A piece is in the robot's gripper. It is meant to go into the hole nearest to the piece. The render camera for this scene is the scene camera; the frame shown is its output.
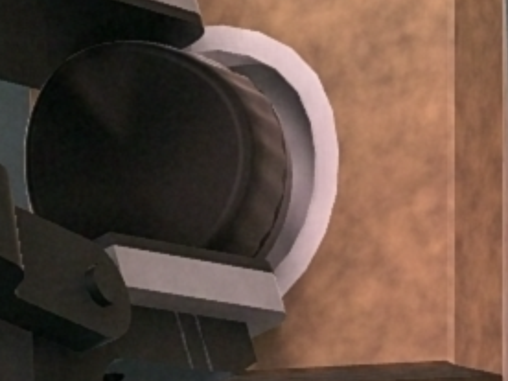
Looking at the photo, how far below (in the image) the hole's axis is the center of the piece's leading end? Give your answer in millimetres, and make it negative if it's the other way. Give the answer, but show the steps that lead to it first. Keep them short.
Leading end at (174, 185), hole at (199, 176)
Gap along the axis ≈ 6.1 mm
Pushed straight in, it lands at (198, 191)
Its miss has a component of 14.4 px down in the image
Scale that way ≈ 8.06 px/mm
Offset = 14.4 / 8.06 = 1.8 mm
=> +1.8

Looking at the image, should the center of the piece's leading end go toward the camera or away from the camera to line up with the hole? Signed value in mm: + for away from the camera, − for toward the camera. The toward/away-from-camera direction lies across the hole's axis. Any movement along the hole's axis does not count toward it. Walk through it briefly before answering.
Leading end at (174, 185), hole at (199, 176)
Gap along the axis ≈ 6.1 mm
Pushed straight in, it lands at (198, 191)
Its miss has a component of 3.7 px toward the camera
Scale that way ≈ 6.97 px/mm
Offset = 3.7 / 6.97 = 0.5 mm
=> +0.5

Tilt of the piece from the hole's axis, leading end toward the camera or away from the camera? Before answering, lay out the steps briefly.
If it were straight, the piece would be seen about 31° from end-on
It's seen about 22° from end-on
Its rear end leans 31 - 22 = 9° toward the camera, so its leading end points away from the camera
=> away

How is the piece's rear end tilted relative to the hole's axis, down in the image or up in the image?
up

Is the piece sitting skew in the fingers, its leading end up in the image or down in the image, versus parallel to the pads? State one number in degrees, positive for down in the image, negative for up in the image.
-1
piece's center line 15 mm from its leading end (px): (134, 160)
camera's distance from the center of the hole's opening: 56.3 cm
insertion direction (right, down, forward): [0.43, 0.11, 0.90]
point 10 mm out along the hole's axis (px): (158, 166)
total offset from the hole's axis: 1.9 mm
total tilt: 11°
